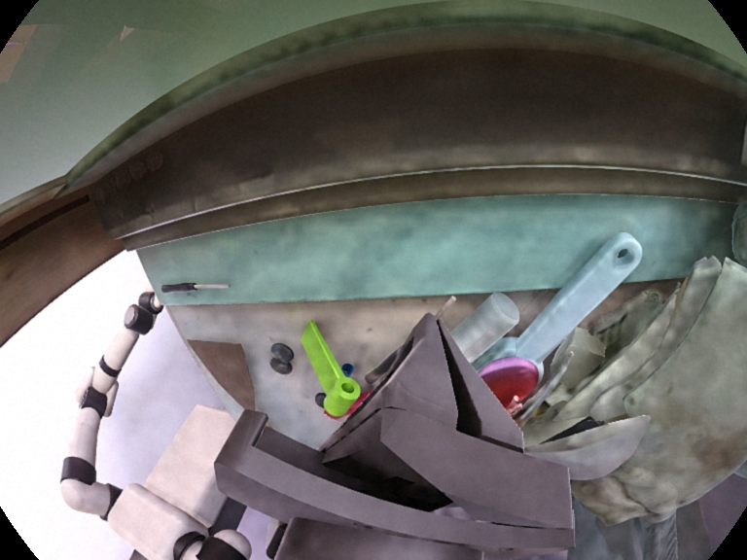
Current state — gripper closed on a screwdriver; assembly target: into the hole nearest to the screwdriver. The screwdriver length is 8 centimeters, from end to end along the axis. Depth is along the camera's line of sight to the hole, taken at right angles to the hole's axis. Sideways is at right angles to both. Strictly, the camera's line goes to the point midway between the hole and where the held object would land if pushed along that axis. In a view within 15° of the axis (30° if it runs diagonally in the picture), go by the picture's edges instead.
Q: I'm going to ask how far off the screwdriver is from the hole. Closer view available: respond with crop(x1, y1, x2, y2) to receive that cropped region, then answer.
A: crop(310, 340, 410, 440)
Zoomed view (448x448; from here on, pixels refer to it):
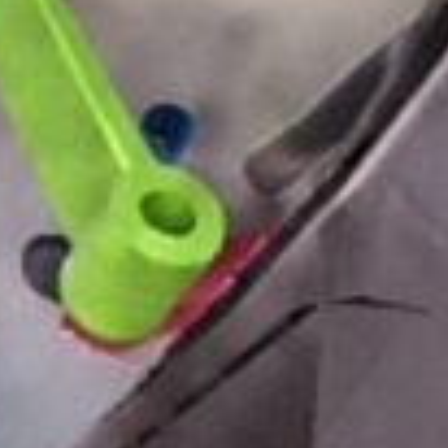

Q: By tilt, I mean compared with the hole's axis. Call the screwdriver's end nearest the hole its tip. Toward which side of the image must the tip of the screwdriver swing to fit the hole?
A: Right

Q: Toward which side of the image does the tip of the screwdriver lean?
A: Left

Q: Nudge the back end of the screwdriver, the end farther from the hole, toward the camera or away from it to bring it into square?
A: Away from it

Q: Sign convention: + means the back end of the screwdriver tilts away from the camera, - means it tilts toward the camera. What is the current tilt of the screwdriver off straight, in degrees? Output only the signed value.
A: -4

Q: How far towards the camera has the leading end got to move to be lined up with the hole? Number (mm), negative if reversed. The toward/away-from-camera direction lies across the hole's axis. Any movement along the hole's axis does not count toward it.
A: -1.6

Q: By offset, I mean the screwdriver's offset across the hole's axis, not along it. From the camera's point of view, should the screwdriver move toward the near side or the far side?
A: Toward the far side.
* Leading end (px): [267, 174]
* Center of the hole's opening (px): [168, 213]
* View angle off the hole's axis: 40°
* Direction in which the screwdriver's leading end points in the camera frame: [-0.54, 0.61, 0.58]
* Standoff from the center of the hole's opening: 21.2 mm
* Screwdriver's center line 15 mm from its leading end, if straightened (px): [314, 110]
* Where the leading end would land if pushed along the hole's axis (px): [207, 251]
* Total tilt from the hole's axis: 12°
